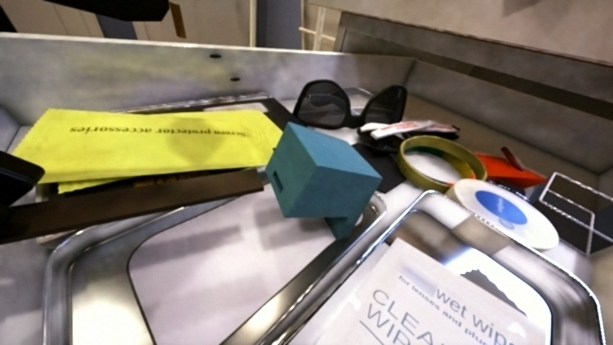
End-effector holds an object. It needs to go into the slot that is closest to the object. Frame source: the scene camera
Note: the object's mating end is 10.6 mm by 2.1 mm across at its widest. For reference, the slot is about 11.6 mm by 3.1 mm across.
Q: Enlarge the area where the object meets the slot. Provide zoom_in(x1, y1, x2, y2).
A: zoom_in(140, 100, 350, 310)
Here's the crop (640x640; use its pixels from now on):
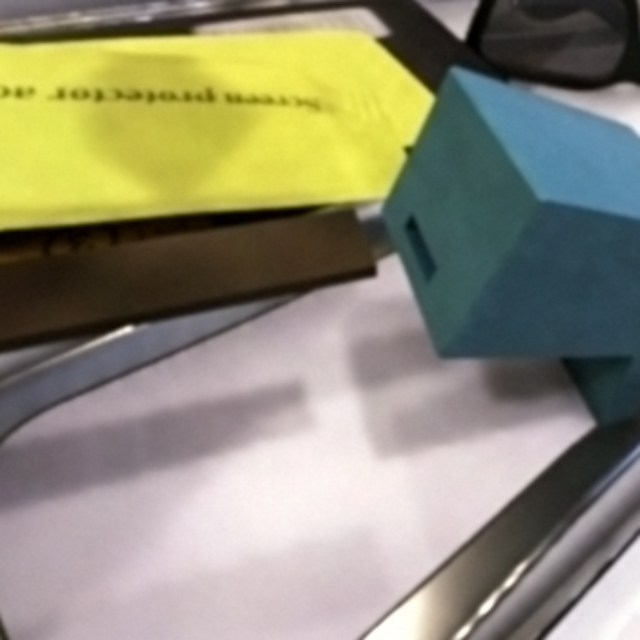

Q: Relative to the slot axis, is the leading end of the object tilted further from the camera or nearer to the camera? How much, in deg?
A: nearer, 17°

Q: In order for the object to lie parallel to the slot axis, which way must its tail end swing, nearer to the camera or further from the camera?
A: nearer

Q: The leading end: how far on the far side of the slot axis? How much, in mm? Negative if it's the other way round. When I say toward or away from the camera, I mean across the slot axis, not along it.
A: -3.8

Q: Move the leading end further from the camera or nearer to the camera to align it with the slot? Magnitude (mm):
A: further, 3.8 mm

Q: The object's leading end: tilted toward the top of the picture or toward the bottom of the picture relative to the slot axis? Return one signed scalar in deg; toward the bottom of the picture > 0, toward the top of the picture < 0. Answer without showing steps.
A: -17

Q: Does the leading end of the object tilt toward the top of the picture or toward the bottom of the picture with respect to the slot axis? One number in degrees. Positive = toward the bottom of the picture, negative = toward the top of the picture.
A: -17

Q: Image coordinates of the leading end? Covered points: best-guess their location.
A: [368, 240]

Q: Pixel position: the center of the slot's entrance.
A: [419, 247]

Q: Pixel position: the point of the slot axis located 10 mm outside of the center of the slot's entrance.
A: [351, 239]

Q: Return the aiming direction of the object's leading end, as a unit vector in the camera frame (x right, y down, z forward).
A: [0.92, -0.17, 0.35]

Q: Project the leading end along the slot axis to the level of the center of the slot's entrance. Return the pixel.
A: [433, 248]
